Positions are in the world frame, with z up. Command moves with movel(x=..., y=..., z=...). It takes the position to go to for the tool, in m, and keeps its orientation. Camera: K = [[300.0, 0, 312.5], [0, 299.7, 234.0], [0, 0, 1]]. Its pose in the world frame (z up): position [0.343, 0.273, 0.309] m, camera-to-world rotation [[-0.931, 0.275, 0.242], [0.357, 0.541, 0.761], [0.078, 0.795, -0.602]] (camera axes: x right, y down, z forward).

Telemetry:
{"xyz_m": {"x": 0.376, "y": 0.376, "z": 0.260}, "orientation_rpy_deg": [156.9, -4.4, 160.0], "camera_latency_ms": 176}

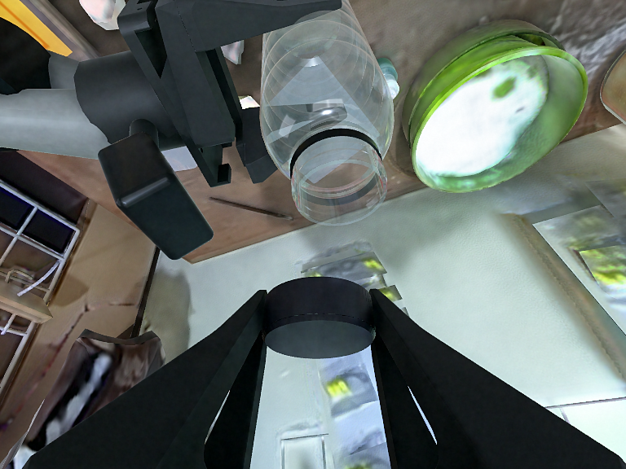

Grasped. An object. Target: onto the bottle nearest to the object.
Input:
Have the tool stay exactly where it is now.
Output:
movel(x=0.376, y=0.376, z=0.260)
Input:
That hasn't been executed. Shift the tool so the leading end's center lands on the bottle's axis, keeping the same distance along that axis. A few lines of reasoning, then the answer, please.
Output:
Now at {"x": 0.376, "y": 0.376, "z": 0.260}
Move by {"x": -0.017, "y": -0.012, "z": 0.000}
x: 0.376 - 0.017 = 0.359
y: 0.376 - 0.012 = 0.364
z: 0.260 + 0.000 = 0.260
=> movel(x=0.359, y=0.364, z=0.260)
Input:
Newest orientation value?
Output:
[156.9, -4.4, 160.0]
